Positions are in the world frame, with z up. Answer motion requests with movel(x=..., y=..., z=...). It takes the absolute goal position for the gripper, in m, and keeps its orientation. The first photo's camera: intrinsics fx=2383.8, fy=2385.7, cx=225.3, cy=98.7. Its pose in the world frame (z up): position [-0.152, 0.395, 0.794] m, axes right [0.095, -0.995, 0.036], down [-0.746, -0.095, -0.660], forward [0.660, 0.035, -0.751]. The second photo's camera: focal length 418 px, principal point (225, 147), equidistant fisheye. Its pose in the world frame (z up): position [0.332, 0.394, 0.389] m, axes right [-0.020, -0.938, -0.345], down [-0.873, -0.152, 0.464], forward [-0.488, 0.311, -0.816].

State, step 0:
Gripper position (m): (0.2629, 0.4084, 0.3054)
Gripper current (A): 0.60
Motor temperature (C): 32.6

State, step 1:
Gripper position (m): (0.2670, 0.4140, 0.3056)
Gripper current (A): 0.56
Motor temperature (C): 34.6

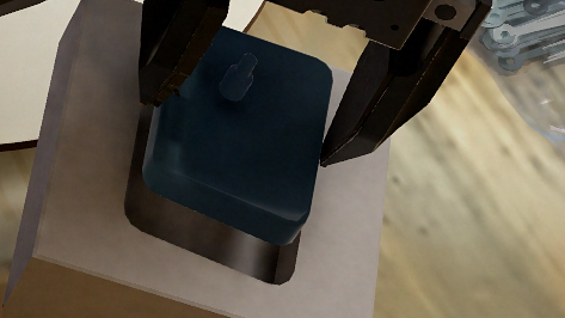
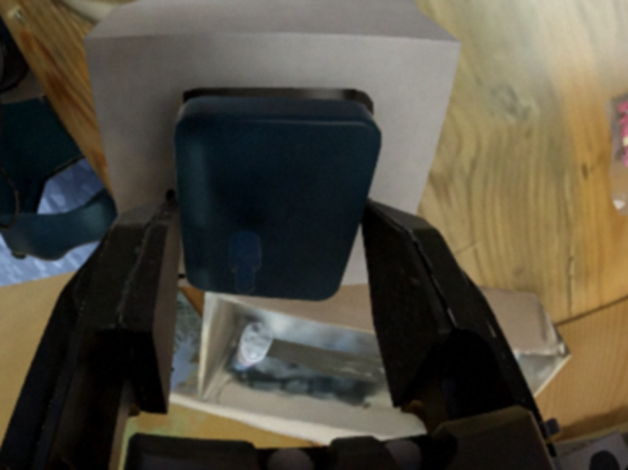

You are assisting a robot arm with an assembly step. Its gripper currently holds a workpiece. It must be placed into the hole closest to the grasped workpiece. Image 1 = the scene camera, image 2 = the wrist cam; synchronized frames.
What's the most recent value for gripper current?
0.56 A
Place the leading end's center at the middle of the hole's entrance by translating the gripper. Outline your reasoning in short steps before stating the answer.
Now at (0.2670, 0.4140, 0.3056)
Move by (-0.0027, 0.0017, -0.0080)
x: 0.2670 - 0.0027 = 0.2643
y: 0.4140 + 0.0017 = 0.4157
z: 0.3056 - 0.0080 = 0.2976
=> movel(x=0.2643, y=0.4157, z=0.2976)
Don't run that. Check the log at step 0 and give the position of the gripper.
(0.2629, 0.4084, 0.3054)
